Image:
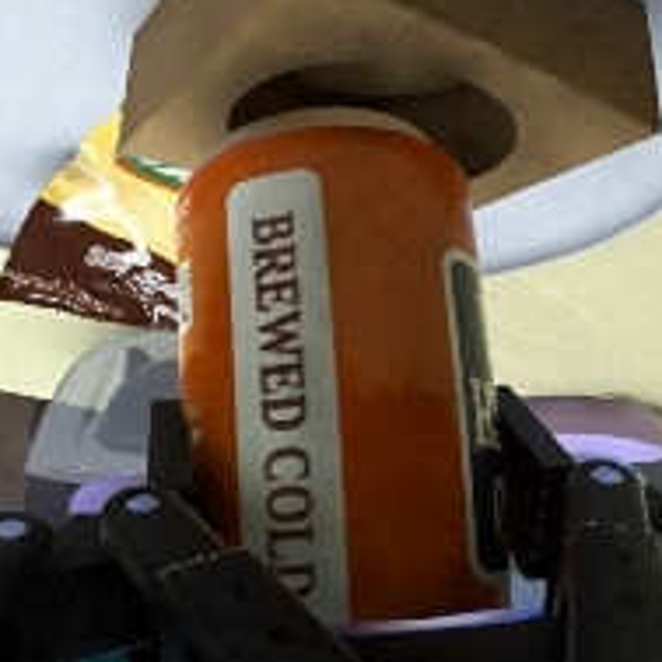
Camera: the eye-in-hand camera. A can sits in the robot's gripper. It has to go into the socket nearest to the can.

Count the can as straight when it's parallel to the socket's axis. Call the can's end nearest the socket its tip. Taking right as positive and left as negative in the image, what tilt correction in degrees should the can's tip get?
8°

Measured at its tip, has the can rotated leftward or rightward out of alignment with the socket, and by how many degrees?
Leftward, 8°

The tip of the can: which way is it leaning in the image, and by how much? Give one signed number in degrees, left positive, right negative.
8°

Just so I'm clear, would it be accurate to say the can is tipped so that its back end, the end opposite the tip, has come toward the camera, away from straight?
Yes

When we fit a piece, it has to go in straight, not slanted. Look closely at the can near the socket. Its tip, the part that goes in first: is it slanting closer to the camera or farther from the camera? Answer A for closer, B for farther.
B

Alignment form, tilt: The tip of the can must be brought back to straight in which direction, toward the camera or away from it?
The tip must be brought back 3° toward the camera.

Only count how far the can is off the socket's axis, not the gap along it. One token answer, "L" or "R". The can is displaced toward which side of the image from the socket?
L
